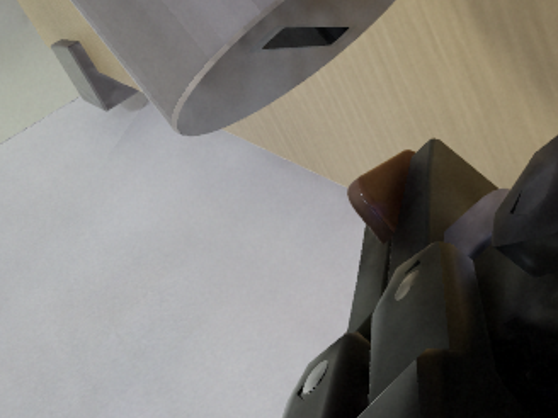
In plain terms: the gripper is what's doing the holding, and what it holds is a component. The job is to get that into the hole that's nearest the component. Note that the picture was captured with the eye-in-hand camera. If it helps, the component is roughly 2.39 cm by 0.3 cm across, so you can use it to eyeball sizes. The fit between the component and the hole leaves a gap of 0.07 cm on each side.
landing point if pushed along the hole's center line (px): (288, 55)
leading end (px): (378, 166)
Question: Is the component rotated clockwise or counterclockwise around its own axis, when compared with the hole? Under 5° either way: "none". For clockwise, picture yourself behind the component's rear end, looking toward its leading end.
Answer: counterclockwise
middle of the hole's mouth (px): (309, 37)
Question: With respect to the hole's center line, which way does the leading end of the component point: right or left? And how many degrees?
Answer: left, 1°
